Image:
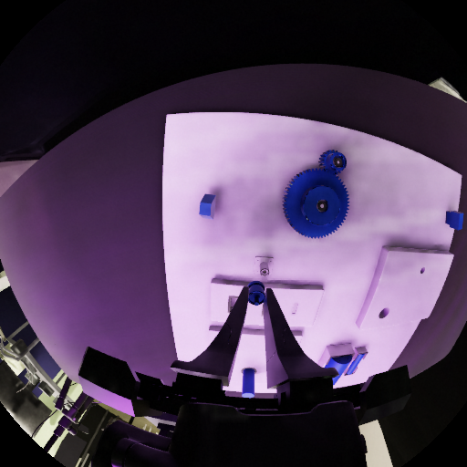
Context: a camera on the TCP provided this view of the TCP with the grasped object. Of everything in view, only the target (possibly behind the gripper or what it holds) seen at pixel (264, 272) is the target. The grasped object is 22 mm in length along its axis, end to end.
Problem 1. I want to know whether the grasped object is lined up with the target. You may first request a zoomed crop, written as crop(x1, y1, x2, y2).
crop(200, 230, 300, 330)
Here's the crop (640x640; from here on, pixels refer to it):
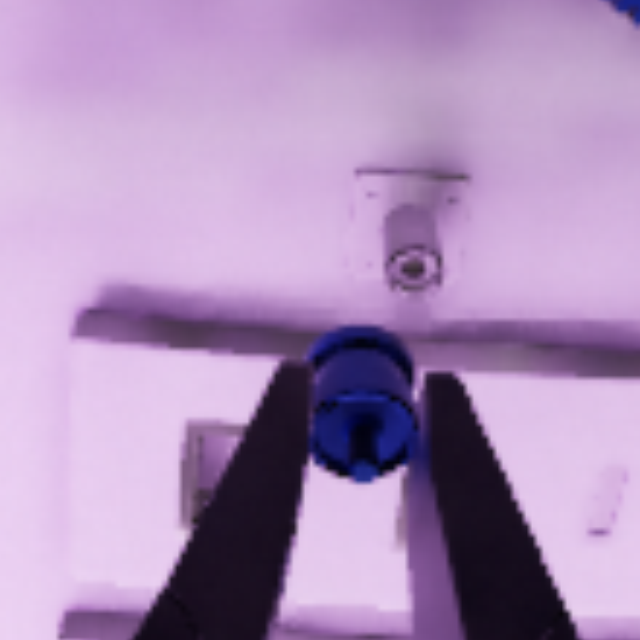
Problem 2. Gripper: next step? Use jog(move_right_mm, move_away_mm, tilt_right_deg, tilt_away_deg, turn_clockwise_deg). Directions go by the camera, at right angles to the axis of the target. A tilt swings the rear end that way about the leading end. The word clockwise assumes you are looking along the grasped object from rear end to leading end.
jog(8.6, -3.0, -1, -1, 0)
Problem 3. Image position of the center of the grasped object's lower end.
[358, 370]
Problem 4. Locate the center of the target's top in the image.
[414, 274]
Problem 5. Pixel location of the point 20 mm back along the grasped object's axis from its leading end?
[364, 462]
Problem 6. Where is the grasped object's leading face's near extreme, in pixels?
[353, 321]
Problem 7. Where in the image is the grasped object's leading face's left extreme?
[301, 375]
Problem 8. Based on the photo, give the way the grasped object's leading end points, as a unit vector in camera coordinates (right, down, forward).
[0.07, -0.28, 0.96]
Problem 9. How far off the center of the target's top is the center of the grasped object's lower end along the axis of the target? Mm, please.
19.3 mm
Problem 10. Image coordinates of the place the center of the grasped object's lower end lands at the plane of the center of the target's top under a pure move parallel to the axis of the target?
[355, 299]
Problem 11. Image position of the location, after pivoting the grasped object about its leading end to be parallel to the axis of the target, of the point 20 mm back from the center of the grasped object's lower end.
[361, 461]
